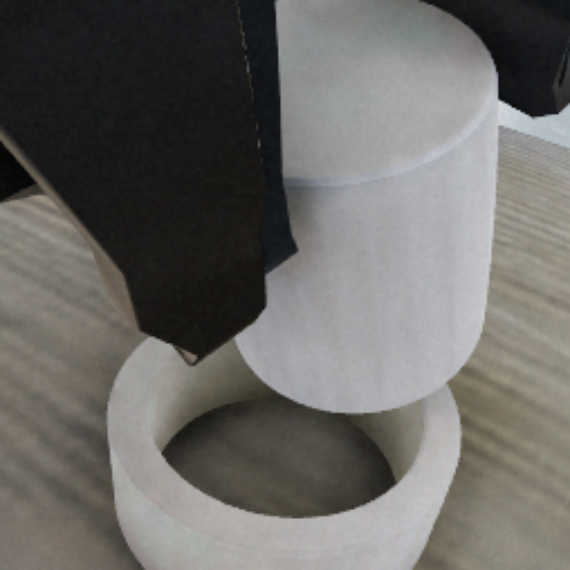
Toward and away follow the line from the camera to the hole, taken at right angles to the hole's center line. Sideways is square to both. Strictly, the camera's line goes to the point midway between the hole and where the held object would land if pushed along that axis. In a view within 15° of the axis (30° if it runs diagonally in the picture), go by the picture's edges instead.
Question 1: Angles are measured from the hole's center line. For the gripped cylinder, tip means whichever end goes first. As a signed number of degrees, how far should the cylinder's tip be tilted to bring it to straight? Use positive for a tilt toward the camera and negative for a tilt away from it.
+16°

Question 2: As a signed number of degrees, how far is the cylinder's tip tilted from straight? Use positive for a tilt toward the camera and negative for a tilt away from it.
-16°

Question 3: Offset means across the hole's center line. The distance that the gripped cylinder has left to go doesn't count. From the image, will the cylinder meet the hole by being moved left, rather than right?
Yes

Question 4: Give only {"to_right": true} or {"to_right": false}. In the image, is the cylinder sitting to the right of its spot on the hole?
{"to_right": true}

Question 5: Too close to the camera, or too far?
Too far.

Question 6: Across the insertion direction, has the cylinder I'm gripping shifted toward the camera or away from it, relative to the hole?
It has shifted away from the camera.

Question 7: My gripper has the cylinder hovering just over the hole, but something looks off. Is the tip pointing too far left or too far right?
Too far right.

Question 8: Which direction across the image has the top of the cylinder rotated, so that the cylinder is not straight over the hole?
Left

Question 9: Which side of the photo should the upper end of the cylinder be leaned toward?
The right.
